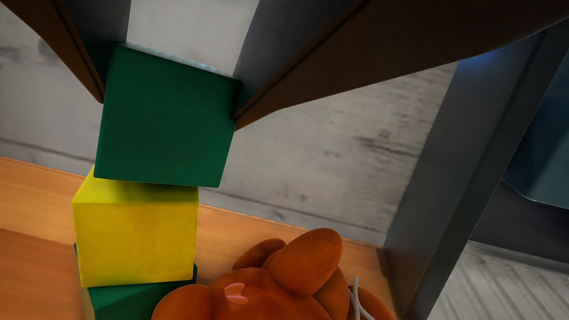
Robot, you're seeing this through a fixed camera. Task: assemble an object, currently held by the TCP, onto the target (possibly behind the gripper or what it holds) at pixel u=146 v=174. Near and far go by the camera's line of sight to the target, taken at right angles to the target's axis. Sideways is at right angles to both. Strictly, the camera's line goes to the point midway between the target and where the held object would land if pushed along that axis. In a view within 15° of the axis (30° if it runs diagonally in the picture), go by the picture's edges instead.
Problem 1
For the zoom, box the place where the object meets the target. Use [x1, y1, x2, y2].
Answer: [30, 0, 300, 270]
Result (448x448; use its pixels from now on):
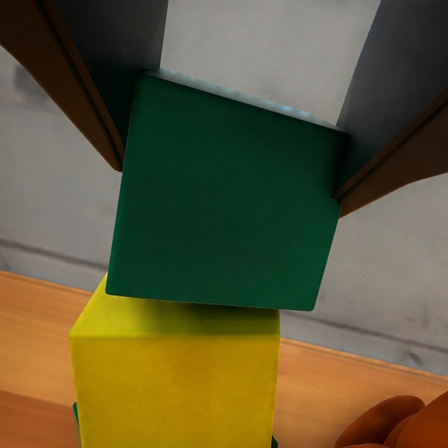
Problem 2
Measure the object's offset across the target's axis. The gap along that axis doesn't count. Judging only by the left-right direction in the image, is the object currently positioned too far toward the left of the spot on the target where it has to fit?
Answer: No
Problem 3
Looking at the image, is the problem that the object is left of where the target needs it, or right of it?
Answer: It's right of it.
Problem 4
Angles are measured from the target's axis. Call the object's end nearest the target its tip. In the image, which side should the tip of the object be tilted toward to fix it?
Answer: Right
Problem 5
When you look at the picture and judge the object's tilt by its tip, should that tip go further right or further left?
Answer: The tip should go further right.
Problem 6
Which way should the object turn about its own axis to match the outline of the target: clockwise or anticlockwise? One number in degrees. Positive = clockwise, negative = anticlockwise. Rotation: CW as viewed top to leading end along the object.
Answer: 11
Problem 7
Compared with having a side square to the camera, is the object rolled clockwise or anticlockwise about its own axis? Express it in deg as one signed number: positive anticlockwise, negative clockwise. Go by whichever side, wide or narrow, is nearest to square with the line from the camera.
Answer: 10
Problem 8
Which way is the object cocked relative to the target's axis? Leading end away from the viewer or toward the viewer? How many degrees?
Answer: Toward, 5 degrees
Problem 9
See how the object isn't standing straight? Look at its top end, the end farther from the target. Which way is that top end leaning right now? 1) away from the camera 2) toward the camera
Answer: 1
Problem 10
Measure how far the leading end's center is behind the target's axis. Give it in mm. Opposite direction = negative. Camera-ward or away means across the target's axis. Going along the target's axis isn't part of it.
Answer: -2.1
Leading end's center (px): (209, 267)
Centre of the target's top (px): (193, 289)
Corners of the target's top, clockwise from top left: (118, 249), (279, 258), (281, 336), (64, 334)
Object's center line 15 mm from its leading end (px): (227, 183)
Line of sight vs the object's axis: 69 degrees
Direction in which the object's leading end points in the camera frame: [-0.30, 0.92, 0.26]
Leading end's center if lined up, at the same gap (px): (193, 262)
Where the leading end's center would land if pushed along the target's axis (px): (209, 294)
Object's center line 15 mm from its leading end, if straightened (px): (211, 183)
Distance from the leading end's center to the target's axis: 3.3 mm
